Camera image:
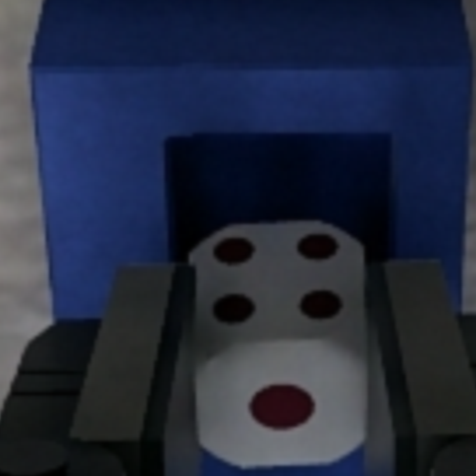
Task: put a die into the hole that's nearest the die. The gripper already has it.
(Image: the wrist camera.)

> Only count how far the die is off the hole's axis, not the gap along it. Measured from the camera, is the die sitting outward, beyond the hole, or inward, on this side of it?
Outward

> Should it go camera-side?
Yes.

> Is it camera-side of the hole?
No.

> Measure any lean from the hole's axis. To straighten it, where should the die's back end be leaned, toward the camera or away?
It should be leaned toward the camera.
